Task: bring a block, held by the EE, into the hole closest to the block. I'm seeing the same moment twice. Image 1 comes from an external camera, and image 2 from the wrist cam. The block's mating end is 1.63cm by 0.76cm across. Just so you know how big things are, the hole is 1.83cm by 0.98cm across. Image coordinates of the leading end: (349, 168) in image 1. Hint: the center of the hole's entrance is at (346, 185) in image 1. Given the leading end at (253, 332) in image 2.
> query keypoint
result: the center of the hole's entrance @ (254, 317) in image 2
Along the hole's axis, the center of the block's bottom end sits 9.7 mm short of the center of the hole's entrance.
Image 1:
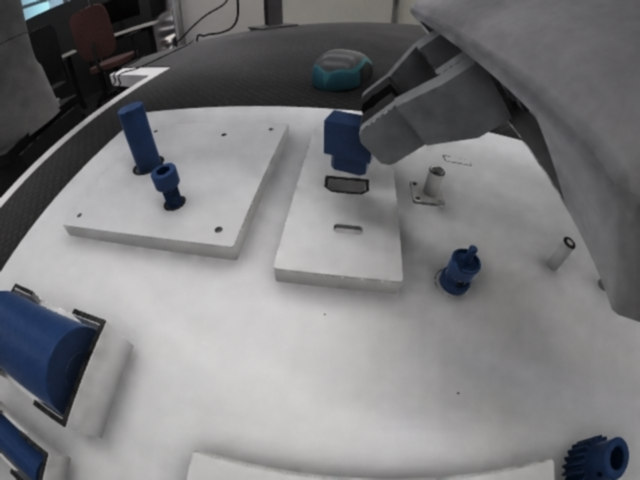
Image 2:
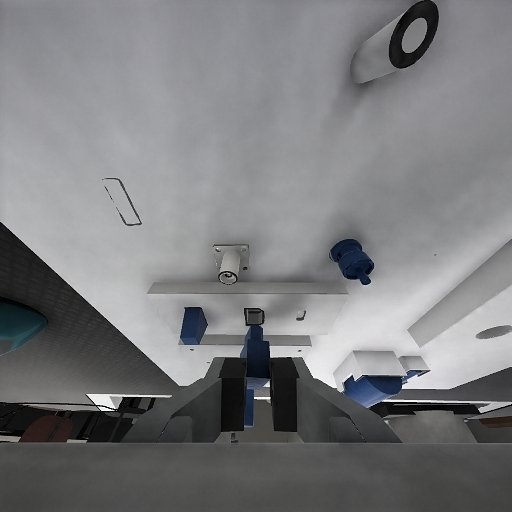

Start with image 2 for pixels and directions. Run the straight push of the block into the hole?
Not yet. Twist the block 15° counterclockwise, as seen from its back end. Then push it straight in.

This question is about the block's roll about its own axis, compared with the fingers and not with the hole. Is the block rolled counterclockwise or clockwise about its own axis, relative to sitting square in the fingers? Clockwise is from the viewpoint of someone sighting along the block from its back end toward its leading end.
Clockwise

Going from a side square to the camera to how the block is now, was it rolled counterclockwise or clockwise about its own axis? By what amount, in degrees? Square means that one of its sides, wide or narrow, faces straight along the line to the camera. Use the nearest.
Clockwise, 14°
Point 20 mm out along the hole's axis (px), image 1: (350, 148)
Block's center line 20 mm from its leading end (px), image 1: (352, 129)
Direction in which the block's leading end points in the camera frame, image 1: [0.00, 0.66, 0.75]
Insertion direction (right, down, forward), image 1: [-0.02, 0.67, 0.74]
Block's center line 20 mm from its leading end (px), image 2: (253, 372)
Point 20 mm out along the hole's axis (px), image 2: (253, 351)
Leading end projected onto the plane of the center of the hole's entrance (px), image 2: (254, 317)
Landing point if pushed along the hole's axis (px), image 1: (347, 184)
